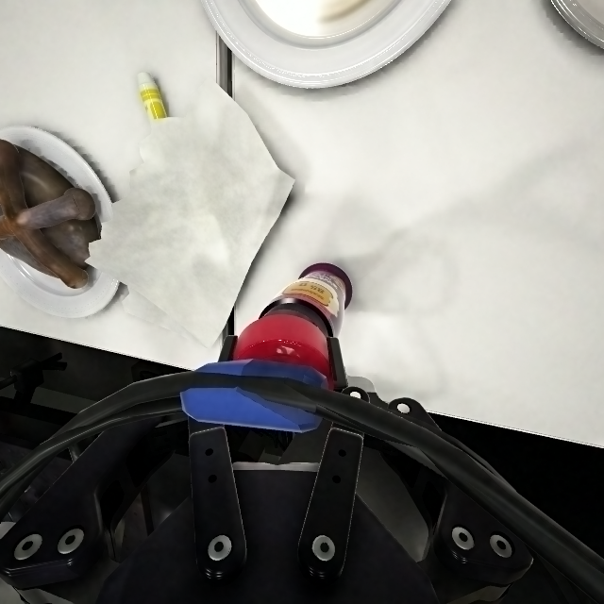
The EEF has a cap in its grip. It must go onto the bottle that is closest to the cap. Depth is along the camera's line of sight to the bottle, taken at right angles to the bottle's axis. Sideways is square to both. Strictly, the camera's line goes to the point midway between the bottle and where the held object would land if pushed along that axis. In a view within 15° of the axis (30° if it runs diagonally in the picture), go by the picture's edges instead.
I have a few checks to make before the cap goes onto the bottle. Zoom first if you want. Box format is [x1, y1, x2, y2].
[200, 250, 360, 410]
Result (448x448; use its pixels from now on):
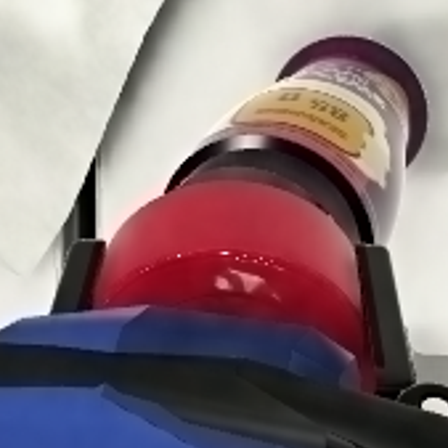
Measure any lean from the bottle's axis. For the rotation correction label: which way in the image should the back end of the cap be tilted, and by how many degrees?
Left, 18.7°
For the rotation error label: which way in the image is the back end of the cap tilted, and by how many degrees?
Right, 18.7°
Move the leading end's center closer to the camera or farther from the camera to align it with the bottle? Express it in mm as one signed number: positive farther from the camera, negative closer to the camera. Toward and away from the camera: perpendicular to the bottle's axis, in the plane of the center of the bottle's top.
-0.1
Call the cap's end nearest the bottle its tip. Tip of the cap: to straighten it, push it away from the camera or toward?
Away
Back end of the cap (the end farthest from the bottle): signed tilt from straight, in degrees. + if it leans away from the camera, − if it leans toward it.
2.3°
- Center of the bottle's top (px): (247, 265)
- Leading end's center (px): (231, 288)
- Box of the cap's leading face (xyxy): [101, 179, 362, 383]
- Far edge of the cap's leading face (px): (174, 372)
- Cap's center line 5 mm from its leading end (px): (230, 306)
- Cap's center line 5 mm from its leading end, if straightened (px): (223, 301)
